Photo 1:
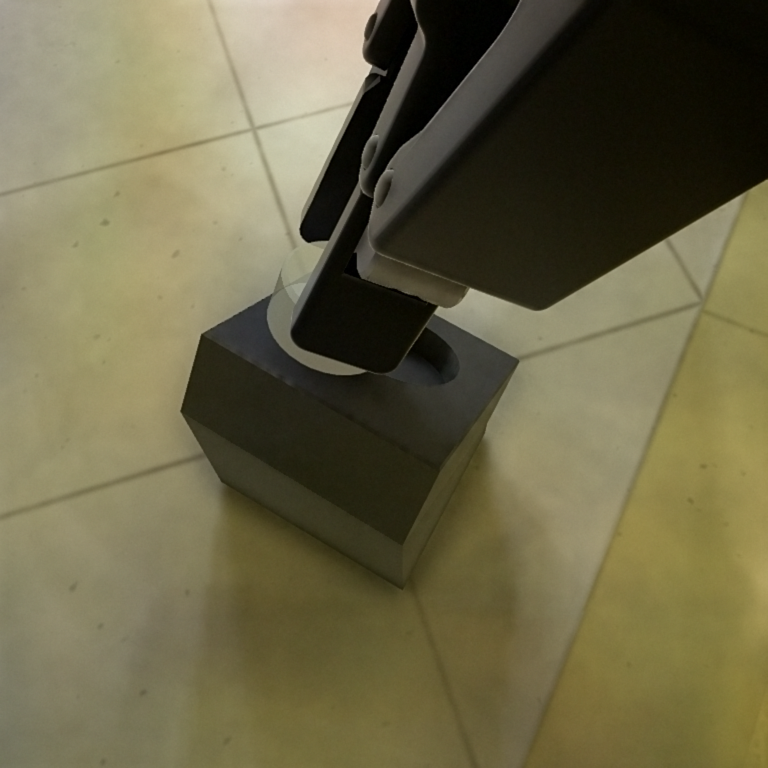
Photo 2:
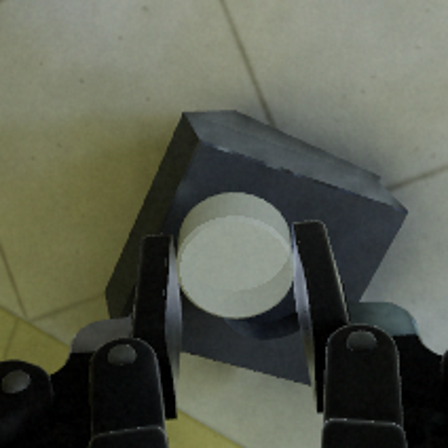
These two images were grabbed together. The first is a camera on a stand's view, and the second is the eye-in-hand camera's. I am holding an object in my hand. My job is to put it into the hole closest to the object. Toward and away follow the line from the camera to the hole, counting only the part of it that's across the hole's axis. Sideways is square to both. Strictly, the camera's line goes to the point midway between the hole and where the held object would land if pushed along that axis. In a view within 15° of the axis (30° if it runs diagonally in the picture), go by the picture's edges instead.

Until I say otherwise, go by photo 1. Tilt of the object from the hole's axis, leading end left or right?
Left
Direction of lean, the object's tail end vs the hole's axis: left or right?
Right
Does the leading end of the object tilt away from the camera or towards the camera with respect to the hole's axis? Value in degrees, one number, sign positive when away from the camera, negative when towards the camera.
13.2
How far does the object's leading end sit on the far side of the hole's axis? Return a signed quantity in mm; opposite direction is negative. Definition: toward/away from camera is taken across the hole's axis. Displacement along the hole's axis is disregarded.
-15.1
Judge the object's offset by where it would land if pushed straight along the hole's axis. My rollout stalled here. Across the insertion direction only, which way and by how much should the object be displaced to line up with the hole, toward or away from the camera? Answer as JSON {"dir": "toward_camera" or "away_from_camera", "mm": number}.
{"dir": "away_from_camera", "mm": 15.1}
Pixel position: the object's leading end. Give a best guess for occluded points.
(328, 326)
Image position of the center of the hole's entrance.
(400, 345)
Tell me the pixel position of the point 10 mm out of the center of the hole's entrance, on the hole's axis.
(415, 310)
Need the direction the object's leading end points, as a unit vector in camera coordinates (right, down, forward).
[-0.33, 0.64, 0.69]
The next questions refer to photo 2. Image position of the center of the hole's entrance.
(274, 290)
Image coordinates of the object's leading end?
(234, 242)
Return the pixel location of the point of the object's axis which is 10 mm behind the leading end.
(234, 264)
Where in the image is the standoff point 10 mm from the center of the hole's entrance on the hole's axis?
(286, 311)
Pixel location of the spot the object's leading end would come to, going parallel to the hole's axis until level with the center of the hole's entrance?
(228, 231)
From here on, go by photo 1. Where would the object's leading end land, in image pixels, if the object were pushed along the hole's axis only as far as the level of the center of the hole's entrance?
(320, 349)
